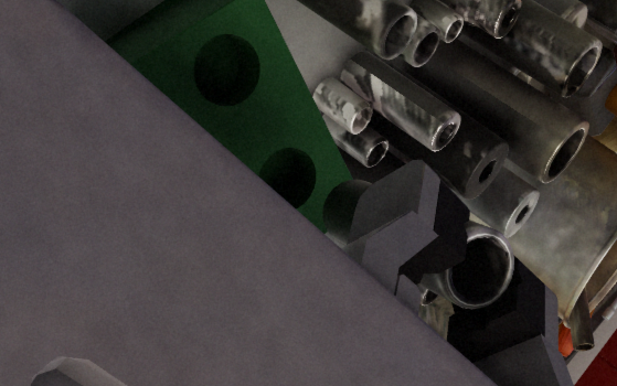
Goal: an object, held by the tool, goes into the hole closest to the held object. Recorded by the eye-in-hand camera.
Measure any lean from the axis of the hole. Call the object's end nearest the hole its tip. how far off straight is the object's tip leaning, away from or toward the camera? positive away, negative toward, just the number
+10.9°
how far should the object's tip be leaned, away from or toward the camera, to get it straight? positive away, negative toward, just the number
-10.9°
